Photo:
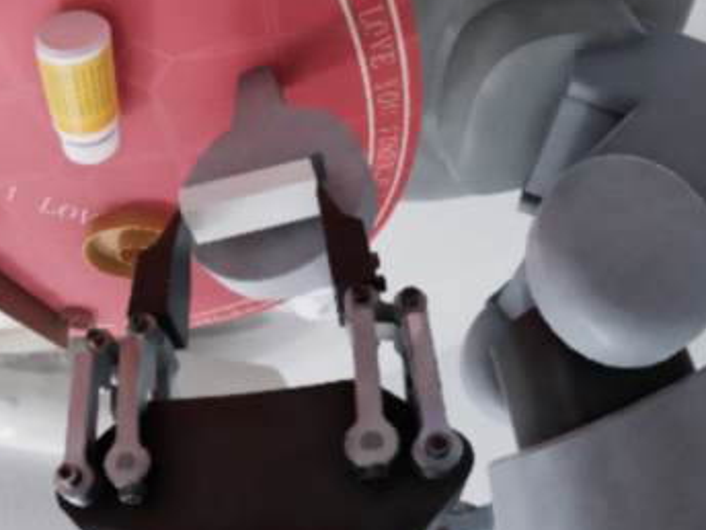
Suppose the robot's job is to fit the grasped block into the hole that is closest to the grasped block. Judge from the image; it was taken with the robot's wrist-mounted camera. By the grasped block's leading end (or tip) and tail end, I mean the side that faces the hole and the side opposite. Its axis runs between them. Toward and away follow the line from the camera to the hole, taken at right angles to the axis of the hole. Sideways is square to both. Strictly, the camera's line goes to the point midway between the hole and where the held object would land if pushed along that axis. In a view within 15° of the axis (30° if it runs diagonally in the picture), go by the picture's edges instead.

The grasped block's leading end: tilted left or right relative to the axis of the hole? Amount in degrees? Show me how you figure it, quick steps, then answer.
Leading end at (256, 219)
20 mm back along its center line: (246, 188)
If it were straight, that would be at (234, 193)
The difference has a component of 13.0 px right
At about 2.75 px/mm, that's 13.0 / 2.75 = 4.7 mm
Its tail end leans asin(4.7 / 20) = 14° that way, so its leading end points left
So: 14° left
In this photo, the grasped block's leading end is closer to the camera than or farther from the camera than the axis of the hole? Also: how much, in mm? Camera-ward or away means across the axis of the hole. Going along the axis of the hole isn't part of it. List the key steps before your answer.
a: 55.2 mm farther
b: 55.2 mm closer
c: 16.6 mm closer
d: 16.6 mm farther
Leading end at (256, 219), hole at (265, 184)
Gap along the axis ≈ 6.5 mm
Pushed straight in, it lands at (263, 226)
Its miss has a component of 31.3 px closer to the camera
Scale that way ≈ 1.88 px/mm
Offset = 31.3 / 1.88 = 16.6 mm
So: c
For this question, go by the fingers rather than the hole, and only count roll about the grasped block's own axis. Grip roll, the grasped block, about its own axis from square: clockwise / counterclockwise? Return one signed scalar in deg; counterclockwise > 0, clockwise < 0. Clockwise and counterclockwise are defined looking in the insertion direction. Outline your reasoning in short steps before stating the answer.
Across its leading end, its midline runs from (196, 233) to (318, 203)
Square in the fingers, that would run from (195, 228) to (319, 208)
So it's rolled about 6° counterclockwise
So: +6
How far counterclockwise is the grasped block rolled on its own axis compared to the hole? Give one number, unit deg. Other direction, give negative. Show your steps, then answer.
Across its leading end, its midline runs from (196, 233) to (318, 203)
Matched to the hole, that would run from (195, 228) to (319, 208)
So it's rolled about 5° counterclockwise
So: +5
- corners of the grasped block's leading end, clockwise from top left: (194, 222), (315, 193), (321, 214), (197, 244)
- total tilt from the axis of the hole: 14°
